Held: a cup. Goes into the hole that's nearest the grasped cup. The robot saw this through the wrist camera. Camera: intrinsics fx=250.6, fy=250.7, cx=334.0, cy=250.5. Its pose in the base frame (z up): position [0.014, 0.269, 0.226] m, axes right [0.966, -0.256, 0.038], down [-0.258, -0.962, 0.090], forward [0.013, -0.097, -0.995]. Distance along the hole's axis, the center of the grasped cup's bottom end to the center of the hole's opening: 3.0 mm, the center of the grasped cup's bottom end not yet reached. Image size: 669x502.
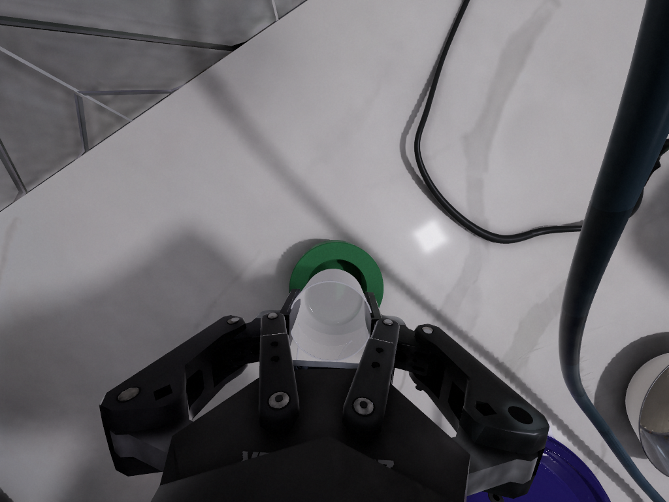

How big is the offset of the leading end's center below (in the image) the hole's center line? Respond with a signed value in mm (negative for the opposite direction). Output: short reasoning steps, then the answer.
Leading end at (333, 296), hole at (336, 289)
Gap along the axis ≈ 3.0 mm
Pushed straight in, it lands at (333, 295)
Its miss has a component of 6.0 px toward the bottom of the picture
Scale that way ≈ 1.28 px/mm
Offset = 6.0 / 1.28 = 4.7 mm
Final answer: 4.7
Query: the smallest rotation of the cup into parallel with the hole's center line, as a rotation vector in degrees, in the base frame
[-1, 4, 0]
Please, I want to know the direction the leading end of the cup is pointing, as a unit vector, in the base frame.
[0.08, 0.01, -1.00]
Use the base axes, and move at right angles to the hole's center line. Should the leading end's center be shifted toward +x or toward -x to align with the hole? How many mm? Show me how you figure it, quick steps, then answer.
Move to the right ≈ 2.6 mm, along [0.97, -0.26, 0.00]
Move toward the bottom of the picture ≈ -4.7 mm, along [-0.26, -0.97, 0.00]
x: 2.6 × 0.97 + -4.7 × -0.26 = 3.7 mm
Final answer: +x, 3.7 mm
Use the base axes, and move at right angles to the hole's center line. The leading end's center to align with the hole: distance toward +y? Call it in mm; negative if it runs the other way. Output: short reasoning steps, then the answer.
Move to the right ≈ 2.6 mm, along [0.97, -0.26, 0.00]
Move toward the bottom of the picture ≈ -4.7 mm, along [-0.26, -0.97, 0.00]
y: 2.6 × -0.26 + -4.7 × -0.97 = 3.9 mm
Final answer: 3.9
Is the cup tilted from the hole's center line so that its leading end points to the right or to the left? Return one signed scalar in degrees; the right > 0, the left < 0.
4
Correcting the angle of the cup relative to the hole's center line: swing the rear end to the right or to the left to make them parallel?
right
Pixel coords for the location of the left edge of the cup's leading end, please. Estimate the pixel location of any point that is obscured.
(305, 296)
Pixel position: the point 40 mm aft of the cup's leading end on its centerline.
(331, 316)
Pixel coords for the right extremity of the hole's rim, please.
(367, 289)
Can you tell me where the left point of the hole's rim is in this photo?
(306, 289)
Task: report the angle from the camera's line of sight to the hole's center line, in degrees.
14°
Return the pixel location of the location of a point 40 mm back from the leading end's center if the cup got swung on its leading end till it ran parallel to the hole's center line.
(335, 314)
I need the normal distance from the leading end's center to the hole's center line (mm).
5.4 mm
